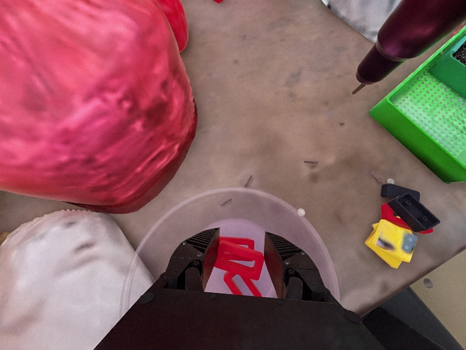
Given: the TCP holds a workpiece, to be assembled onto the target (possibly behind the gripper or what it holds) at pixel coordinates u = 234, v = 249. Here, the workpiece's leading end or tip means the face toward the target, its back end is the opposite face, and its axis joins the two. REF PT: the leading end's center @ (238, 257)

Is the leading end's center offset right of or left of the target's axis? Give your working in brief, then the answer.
Leading end at (238, 257), target at (234, 249)
Gap along the axis ≈ 22.9 mm
Pushed straight on, it lands at (238, 251)
Its miss has a component of 3.8 px right
Scale that way ≈ 0.86 px/mm
Offset = 3.8 / 0.86 = 4.4 mm
So: right
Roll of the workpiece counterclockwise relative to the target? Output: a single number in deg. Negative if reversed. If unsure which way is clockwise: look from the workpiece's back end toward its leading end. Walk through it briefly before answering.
Across its leading end, its midline runs from (217, 250) to (260, 264)
Matched to the target, that would run from (216, 255) to (261, 259)
So it's rolled about 13° clockwise
So: -13
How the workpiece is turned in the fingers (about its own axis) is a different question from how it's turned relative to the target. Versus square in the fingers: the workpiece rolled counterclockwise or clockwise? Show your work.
Across its leading end, its midline runs from (217, 250) to (260, 264)
Square in the fingers, that would run from (216, 255) to (261, 259)
So it's rolled about 12° clockwise
So: clockwise
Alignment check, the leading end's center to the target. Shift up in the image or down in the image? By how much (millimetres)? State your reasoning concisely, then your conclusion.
Leading end at (238, 257), target at (234, 249)
Gap along the axis ≈ 22.9 mm
Pushed straight on, it lands at (238, 251)
Its miss has a component of 2.4 px down in the image
Scale that way ≈ 0.92 px/mm
Offset = 2.4 / 0.92 = 2.6 mm
So: 2.6 mm up
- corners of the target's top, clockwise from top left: (215, 237), (254, 239), (253, 262), (213, 259)
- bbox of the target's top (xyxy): [213, 237, 254, 262]
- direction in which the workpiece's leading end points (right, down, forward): [0.04, 0.07, 1.00]
